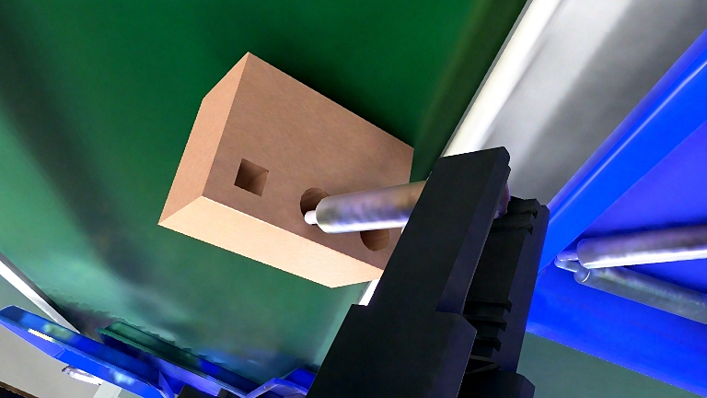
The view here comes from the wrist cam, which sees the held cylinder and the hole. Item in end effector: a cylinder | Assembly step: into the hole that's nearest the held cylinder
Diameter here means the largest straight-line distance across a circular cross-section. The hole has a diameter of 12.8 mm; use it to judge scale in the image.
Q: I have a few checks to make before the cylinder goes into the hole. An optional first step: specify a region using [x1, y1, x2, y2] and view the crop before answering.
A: [240, 110, 430, 300]
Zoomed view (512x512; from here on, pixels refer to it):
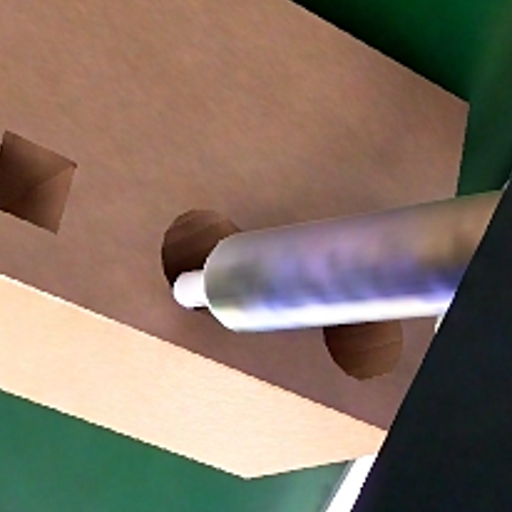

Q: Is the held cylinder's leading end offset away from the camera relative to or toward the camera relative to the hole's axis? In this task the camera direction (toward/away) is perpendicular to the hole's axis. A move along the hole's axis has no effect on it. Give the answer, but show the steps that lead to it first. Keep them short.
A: Leading end at [182, 290], hole at [208, 261]
Gap along the axis ≈ 2.2 mm
Pushed straight in, it lands at [172, 294]
Its miss has a component of 46.6 px toward the camera
Scale that way ≈ 7.16 px/mm
Offset = 46.6 / 7.16 = 6.5 mm
Answer: toward

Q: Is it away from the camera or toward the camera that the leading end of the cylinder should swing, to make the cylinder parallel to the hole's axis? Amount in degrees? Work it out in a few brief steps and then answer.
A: Leading end at [182, 290]
30 mm back along its center line: [376, 266]
If it were straight, that would be at [345, 226]
The difference has a component of 17.3 px away from the camera
At about 7.73 px/mm, that's 17.3 / 7.73 = 2.2 mm
Its tail end leans asin(2.2 / 30) = 4° that way, so its leading end points toward the camera
Answer: away, 4°
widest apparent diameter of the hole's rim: 110 px
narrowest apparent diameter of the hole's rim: 89 px
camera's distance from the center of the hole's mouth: 16.5 cm
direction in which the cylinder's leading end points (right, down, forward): [-0.69, 0.11, 0.71]
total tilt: 10°
